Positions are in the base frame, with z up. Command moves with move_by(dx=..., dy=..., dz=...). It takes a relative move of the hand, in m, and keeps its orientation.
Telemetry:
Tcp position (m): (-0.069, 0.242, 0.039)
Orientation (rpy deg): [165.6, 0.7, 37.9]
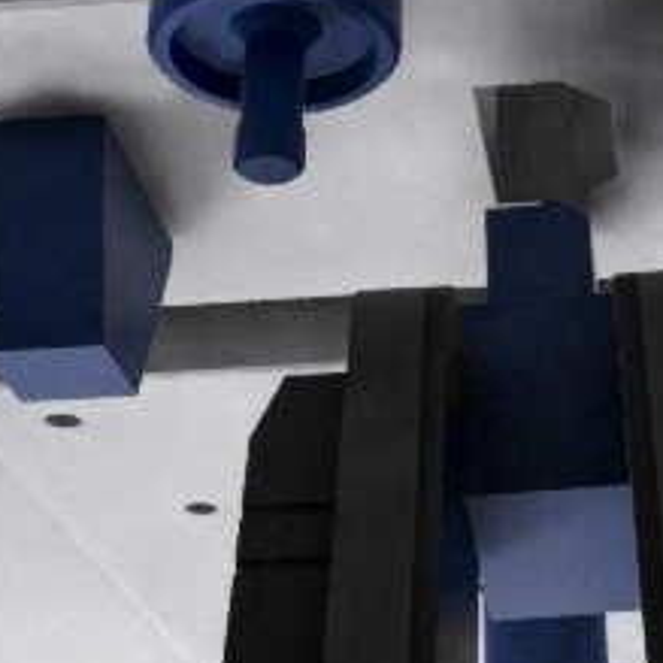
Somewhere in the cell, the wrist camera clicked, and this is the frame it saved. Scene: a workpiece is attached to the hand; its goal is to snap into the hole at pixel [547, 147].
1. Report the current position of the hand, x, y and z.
(-0.069, 0.242, 0.039)
